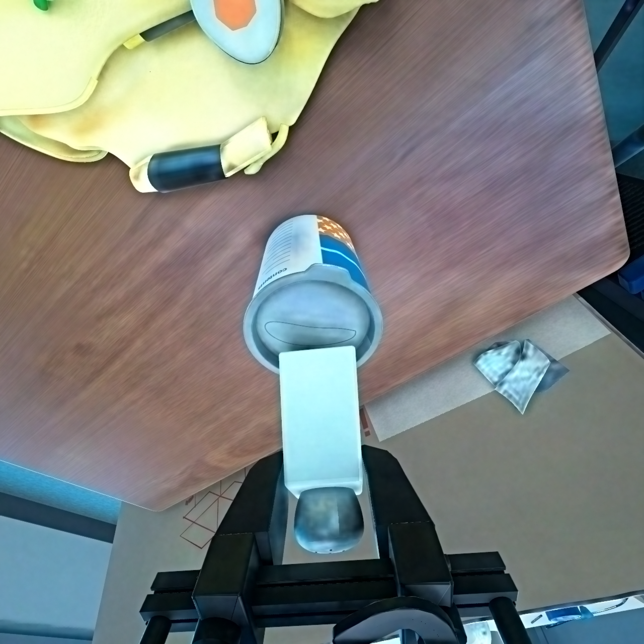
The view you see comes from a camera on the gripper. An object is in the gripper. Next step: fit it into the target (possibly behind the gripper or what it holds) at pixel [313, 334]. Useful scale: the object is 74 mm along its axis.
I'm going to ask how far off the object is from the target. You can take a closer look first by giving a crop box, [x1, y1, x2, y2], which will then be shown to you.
[110, 254, 500, 644]
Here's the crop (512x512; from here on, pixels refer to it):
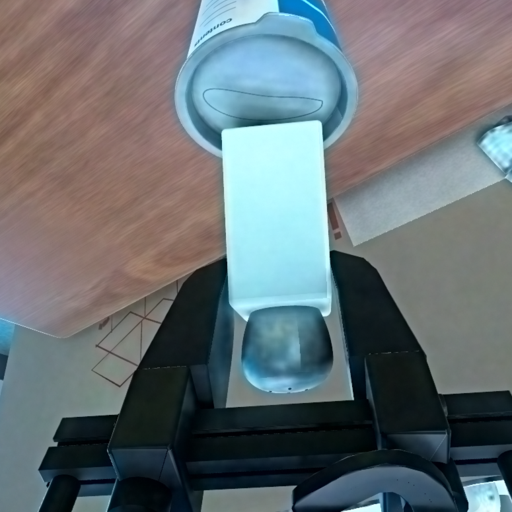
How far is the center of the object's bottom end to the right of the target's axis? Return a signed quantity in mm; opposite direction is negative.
2
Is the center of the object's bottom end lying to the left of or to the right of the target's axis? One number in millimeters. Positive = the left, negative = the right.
-2
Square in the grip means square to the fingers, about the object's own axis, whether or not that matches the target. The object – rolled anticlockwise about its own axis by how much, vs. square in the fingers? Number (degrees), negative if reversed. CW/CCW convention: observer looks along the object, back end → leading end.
0
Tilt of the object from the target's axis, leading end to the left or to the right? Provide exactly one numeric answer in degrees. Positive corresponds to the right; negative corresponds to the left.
0
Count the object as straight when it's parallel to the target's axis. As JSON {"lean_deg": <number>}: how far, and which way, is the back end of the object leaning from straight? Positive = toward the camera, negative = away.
{"lean_deg": -14}
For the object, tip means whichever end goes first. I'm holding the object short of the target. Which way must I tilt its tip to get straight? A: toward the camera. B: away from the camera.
B
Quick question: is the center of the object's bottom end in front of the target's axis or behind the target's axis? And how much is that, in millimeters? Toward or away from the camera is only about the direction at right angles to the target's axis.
behind, 17 mm
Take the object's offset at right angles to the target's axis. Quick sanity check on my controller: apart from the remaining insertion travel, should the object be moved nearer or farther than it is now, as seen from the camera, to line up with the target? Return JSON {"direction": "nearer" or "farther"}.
{"direction": "nearer"}
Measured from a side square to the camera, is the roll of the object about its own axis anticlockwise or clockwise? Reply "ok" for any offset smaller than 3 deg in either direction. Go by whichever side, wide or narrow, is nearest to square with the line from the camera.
anticlockwise
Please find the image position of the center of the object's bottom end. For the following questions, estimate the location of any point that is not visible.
(276, 148)
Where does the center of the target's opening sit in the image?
(267, 105)
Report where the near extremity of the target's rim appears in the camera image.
(263, 34)
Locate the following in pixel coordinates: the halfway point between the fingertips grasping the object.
(282, 275)
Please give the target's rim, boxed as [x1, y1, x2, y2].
[186, 35, 347, 160]
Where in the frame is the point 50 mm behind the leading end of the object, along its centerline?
(283, 293)
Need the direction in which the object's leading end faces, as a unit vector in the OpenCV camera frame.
[-0.05, -0.78, 0.62]
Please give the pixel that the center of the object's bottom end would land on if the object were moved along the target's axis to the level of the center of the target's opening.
(275, 139)
